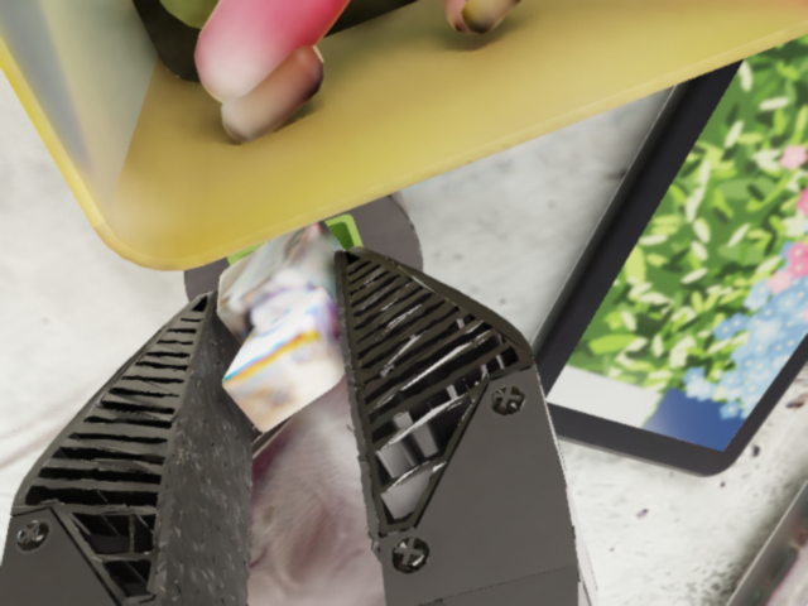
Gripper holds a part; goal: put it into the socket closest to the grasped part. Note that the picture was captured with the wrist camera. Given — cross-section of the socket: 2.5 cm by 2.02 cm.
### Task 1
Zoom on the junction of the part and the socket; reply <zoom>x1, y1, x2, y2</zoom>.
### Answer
<zoom>80, 70, 500, 490</zoom>
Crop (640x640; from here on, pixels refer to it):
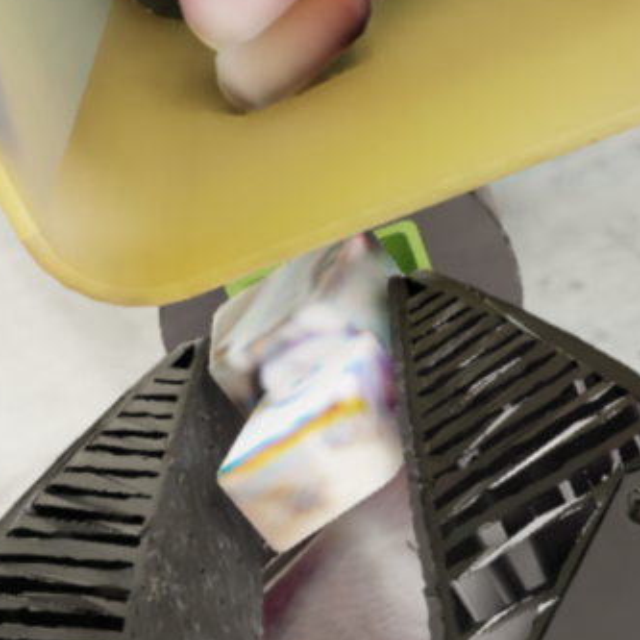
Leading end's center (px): x=326, y=315
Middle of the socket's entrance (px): x=344, y=316
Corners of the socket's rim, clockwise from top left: x=236, y=286, x=404, y=229, x=447, y=345, x=288, y=399
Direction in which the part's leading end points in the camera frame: [-0.16, -0.38, 0.91]
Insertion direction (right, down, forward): [-0.14, -0.50, 0.86]
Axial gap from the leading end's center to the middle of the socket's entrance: 22.0 mm
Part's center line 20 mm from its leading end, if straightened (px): x=333, y=397
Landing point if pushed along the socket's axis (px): x=320, y=241

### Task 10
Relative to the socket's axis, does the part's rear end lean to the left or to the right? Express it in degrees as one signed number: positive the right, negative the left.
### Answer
+1

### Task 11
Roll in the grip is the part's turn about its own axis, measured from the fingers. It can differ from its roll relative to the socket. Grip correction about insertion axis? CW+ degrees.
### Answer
+14°

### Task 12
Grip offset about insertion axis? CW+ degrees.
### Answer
-14°

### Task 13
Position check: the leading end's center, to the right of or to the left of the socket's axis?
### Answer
Left

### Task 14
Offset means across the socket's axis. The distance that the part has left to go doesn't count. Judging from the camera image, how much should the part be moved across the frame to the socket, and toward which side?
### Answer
2.4 mm toward the right

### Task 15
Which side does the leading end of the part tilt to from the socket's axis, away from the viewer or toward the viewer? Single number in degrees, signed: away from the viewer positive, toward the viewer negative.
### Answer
+7

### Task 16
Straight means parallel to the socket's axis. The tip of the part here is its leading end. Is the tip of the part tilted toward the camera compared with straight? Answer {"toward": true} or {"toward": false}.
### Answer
{"toward": false}

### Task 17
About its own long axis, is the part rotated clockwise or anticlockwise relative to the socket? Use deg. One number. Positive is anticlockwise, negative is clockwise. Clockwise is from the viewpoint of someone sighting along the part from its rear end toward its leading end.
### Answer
+14

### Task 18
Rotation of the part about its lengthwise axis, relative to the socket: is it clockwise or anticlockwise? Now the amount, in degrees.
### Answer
14° anticlockwise

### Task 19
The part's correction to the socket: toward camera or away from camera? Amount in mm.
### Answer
Away from camera, 12.3 mm.

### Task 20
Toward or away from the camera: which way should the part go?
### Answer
Away from the camera
